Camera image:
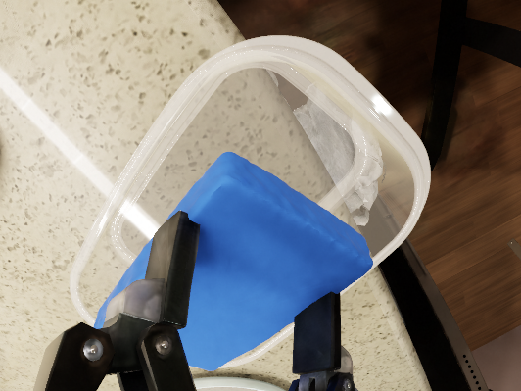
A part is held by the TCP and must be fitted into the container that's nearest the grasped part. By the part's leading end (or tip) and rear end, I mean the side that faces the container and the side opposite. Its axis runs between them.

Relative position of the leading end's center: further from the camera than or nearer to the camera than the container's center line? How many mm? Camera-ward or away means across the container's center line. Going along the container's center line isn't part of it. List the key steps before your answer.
Leading end at (217, 277), container at (234, 258)
Gap along the axis ≈ 12.8 mm
Pushed straight in, it lands at (217, 258)
Its miss has a component of 0.4 px nearer to the camera
Scale that way ≈ 1.61 px/mm
Offset = 0.4 / 1.61 = 0.2 mm
Final answer: 0.2 mm nearer
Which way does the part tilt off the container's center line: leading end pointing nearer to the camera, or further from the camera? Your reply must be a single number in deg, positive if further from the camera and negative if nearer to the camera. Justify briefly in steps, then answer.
Leading end at (217, 277)
10 mm back along its center line: (217, 295)
If it were straight, that would be at (217, 293)
The difference has a component of 2.3 px further from the camera
At about 1.63 px/mm, that's 2.3 / 1.63 = 1.4 mm
Its rear end leans asin(1.4 / 10) = 8° that way, so its leading end points nearer to the camera
Final answer: -8
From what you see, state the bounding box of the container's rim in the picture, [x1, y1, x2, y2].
[78, 63, 417, 365]
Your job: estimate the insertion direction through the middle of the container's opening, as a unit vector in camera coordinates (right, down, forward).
[-0.06, -0.68, 0.73]
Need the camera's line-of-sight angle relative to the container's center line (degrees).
40
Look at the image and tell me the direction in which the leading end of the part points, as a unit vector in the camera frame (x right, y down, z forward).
[-0.08, -0.77, 0.63]
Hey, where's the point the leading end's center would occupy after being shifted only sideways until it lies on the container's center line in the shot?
(235, 277)
